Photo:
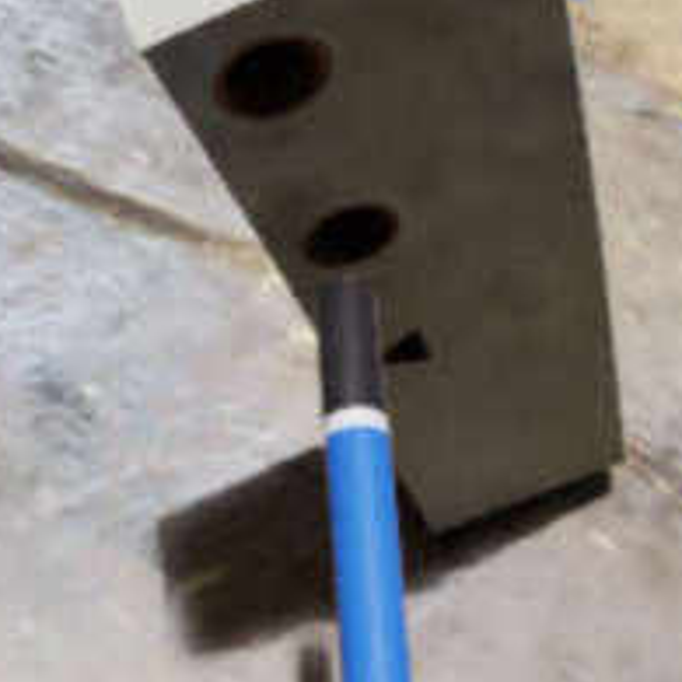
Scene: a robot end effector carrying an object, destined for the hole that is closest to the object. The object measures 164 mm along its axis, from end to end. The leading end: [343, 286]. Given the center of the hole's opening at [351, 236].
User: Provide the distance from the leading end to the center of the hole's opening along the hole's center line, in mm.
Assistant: 5.6

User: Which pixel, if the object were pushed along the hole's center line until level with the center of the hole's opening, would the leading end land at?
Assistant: [329, 253]

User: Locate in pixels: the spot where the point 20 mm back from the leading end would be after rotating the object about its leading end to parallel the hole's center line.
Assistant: [398, 415]

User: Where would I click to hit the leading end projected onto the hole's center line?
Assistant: [366, 269]

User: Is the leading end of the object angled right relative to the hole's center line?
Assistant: Yes

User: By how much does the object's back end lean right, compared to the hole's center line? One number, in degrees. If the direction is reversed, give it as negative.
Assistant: -14.3

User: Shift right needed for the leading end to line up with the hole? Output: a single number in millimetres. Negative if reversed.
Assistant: 3.3
